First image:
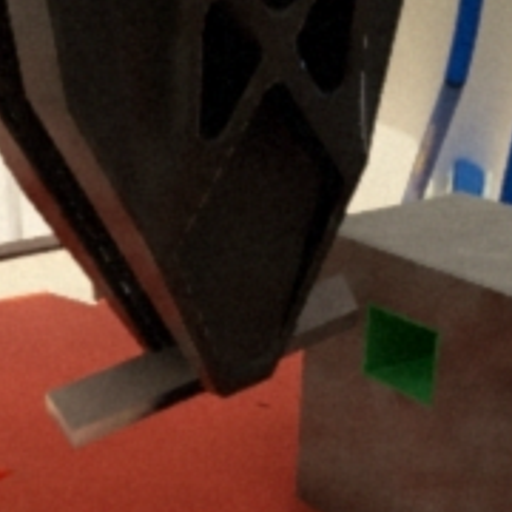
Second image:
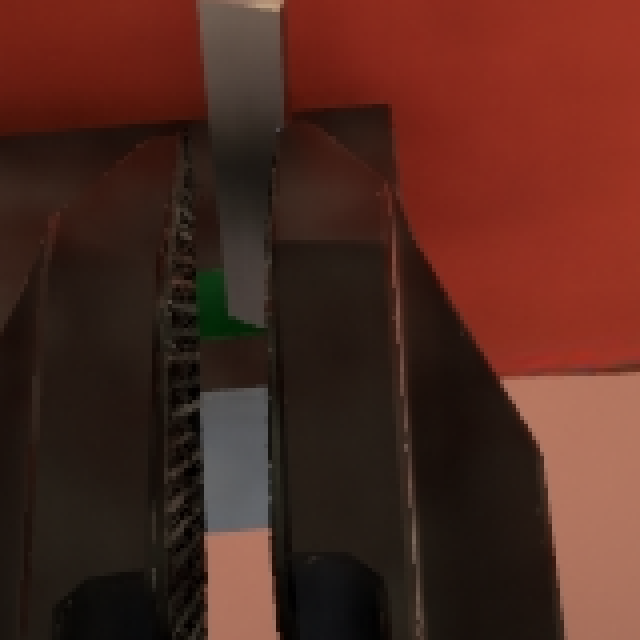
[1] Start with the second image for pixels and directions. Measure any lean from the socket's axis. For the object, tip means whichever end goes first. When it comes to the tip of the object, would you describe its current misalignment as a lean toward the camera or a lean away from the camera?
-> Toward

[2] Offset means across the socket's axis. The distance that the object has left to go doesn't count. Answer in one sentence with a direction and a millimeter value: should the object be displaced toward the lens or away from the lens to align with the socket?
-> It should be displaced 4.8 mm away from the lens.

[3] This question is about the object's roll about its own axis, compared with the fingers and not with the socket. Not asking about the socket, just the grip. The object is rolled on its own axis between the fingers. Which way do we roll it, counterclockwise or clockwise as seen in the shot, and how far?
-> Counterclockwise, 15°

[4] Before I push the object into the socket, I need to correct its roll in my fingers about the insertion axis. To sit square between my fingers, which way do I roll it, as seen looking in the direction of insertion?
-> Counterclockwise

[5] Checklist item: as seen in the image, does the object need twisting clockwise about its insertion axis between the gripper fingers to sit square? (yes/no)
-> No

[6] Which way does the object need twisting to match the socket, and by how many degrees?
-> Counterclockwise, 16°

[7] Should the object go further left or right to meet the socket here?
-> left

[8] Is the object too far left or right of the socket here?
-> right

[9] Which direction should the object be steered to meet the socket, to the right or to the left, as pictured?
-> It should be steered to the left.
